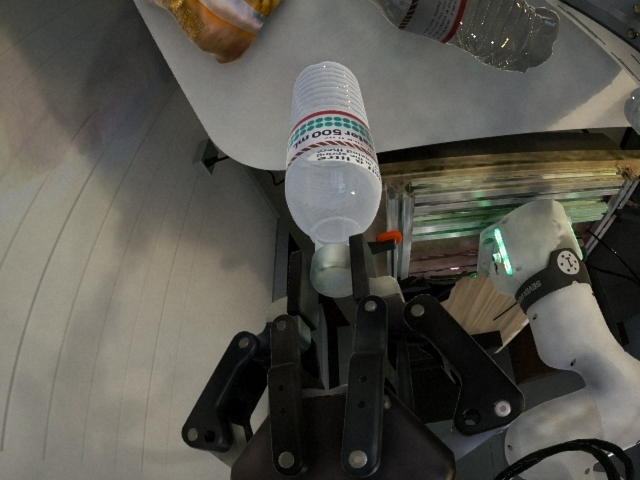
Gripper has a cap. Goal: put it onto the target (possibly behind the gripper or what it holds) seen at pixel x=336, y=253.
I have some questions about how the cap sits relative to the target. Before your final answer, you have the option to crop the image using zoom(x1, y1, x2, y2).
zoom(280, 200, 380, 300)
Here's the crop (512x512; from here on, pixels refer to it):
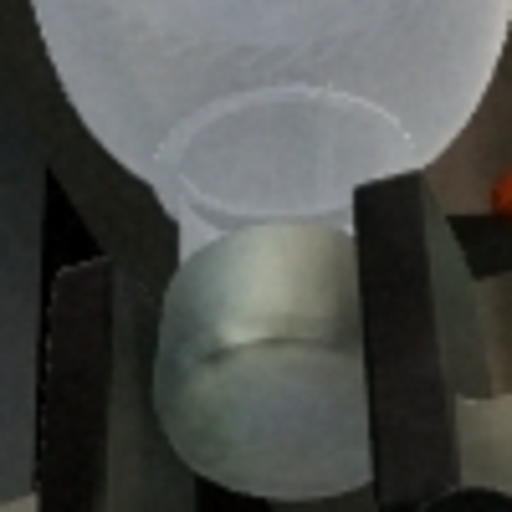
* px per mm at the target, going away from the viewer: 5.0
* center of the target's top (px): [290, 274]
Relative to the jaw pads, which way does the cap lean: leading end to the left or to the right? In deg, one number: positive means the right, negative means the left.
1
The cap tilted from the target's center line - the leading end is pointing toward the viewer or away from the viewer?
away
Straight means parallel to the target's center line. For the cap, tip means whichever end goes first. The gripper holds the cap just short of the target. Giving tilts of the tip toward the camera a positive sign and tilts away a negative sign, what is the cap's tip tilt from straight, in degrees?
-13°
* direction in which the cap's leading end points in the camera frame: [0.06, -0.67, 0.74]
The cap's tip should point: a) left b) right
a
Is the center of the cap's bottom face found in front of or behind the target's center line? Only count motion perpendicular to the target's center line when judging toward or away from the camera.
in front
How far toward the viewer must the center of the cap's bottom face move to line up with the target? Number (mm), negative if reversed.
-5.7
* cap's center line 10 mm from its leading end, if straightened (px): [298, 404]
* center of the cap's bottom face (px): [293, 319]
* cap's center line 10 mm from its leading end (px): [291, 392]
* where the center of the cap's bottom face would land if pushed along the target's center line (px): [289, 245]
